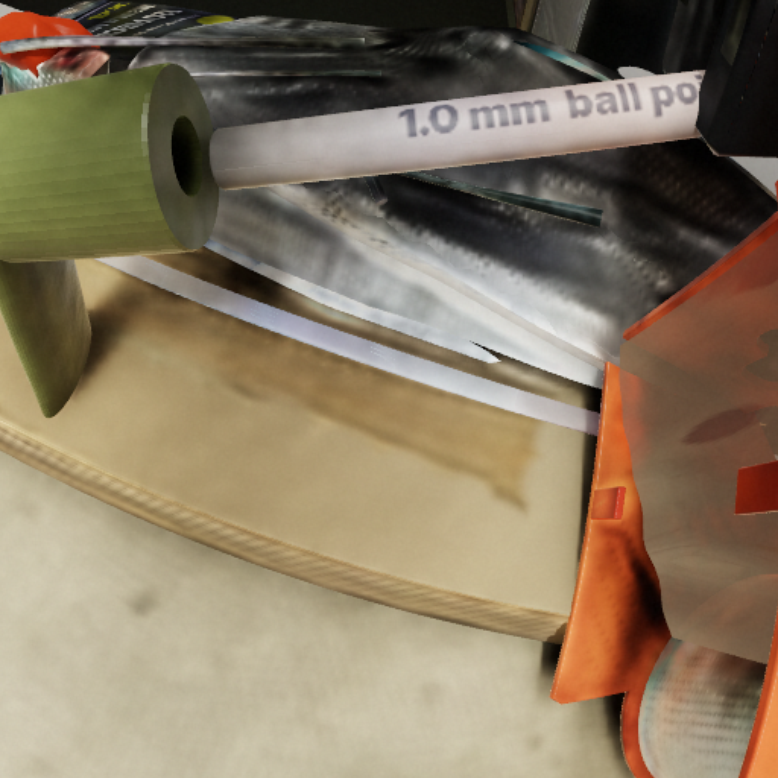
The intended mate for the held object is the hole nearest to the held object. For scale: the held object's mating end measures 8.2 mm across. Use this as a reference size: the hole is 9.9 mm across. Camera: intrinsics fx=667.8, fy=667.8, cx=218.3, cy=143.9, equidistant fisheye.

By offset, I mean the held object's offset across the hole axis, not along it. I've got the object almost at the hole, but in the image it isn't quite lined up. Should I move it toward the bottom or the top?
top

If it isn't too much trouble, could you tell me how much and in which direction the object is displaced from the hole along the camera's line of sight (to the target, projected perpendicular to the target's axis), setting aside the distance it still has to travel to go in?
8.6 mm away from the camera
